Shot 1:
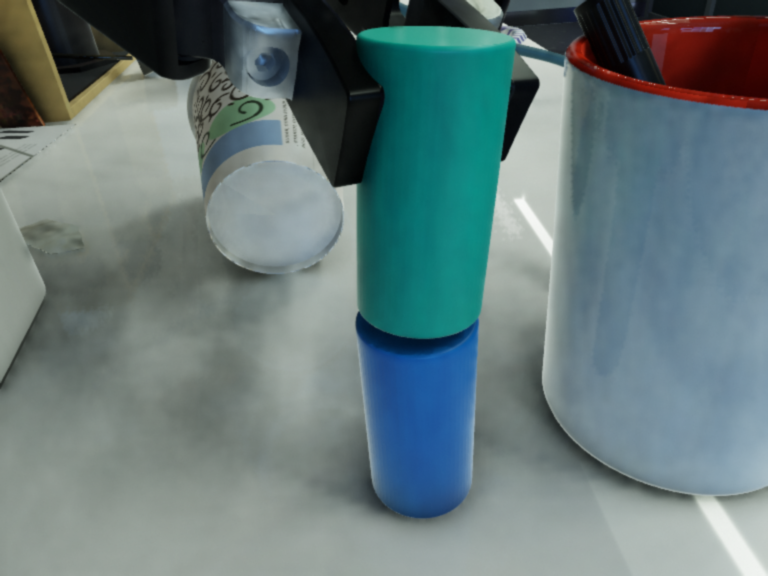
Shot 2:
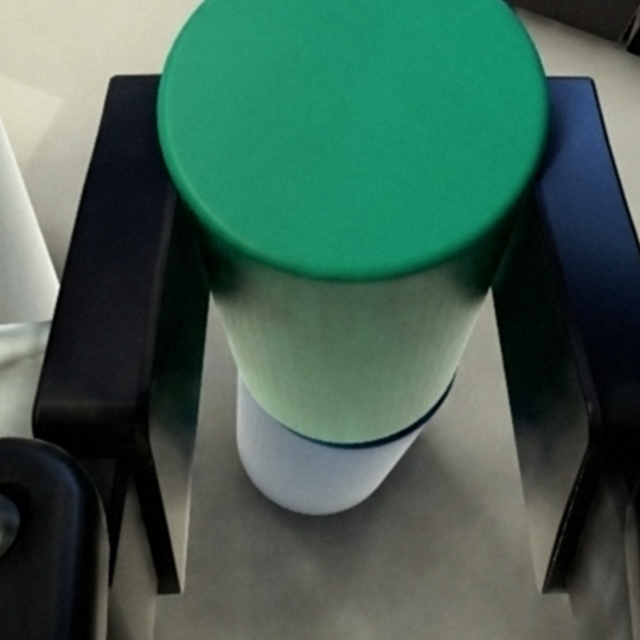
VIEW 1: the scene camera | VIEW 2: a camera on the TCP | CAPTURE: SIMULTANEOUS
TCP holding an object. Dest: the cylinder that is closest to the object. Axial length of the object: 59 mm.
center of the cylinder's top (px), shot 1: [416, 316]
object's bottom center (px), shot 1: [418, 304]
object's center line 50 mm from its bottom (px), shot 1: [432, 84]
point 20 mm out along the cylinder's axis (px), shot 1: [414, 243]
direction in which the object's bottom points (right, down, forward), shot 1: [-0.02, 0.86, 0.51]
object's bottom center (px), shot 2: [346, 331]
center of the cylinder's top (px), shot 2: [350, 336]
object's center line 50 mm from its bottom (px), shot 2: [350, 151]
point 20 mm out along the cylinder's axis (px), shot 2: [368, 282]
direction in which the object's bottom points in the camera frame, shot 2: [0.03, 0.37, 0.93]
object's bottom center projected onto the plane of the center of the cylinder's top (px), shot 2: [344, 338]
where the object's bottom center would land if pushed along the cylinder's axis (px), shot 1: [418, 314]
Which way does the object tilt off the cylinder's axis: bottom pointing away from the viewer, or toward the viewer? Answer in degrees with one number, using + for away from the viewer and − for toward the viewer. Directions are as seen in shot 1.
-3
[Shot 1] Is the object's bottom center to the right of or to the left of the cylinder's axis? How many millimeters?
right, 0.6 mm
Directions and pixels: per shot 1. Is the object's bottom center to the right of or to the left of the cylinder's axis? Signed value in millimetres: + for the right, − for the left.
0.6
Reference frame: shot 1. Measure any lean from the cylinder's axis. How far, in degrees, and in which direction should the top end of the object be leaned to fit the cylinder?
4° to the left
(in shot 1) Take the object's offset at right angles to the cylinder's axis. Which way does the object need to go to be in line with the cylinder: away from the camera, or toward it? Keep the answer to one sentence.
It needs to go toward the camera.
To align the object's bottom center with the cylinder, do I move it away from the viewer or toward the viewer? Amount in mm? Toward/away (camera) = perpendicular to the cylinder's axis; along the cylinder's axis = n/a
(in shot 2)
away, 0.5 mm
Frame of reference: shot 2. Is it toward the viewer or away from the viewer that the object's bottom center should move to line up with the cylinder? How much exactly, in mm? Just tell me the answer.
away, 0.5 mm
